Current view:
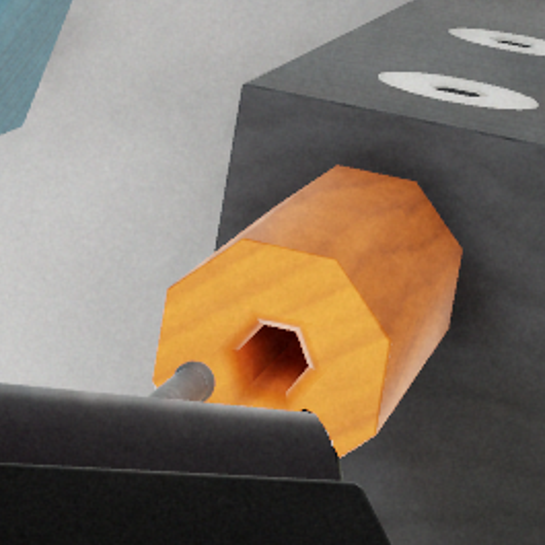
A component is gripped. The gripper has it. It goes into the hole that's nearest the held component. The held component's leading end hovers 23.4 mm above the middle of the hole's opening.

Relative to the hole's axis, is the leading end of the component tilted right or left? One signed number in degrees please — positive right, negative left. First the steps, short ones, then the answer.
Leading end at (200, 377)
10 mm back along its center line: (160, 409)
If it were straight, that would be at (167, 408)
The difference has a component of 7.1 px left
At about 12.18 px/mm, that's 7.1 / 12.18 = 0.6 mm
Its back end leans asin(0.6 / 10) = 3° that way, so its leading end points right
=> 3
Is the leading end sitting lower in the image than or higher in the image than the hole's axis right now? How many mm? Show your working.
Leading end at (200, 377), hole at (269, 362)
Gap along the axis ≈ 23.4 mm
Pushed straight in, it lands at (266, 315)
Its miss has a component of 46.7 px up in the image
Scale that way ≈ 10.53 px/mm
Offset = 46.7 / 10.53 = 4.4 mm
=> Higher, 4.4 mm
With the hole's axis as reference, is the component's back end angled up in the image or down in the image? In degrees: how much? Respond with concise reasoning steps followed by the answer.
Leading end at (200, 377)
10 mm back along its center line: (160, 409)
If it were straight, that would be at (167, 408)
The difference has a component of 1.8 px down in the image
At about 12.45 px/mm, that's 1.8 / 12.45 = 0.1 mm
Its back end leans asin(0.1 / 10) = 1° that way, so its leading end points up in the image
=> Down, 1°
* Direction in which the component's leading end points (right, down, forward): [0.31, -0.08, 0.95]
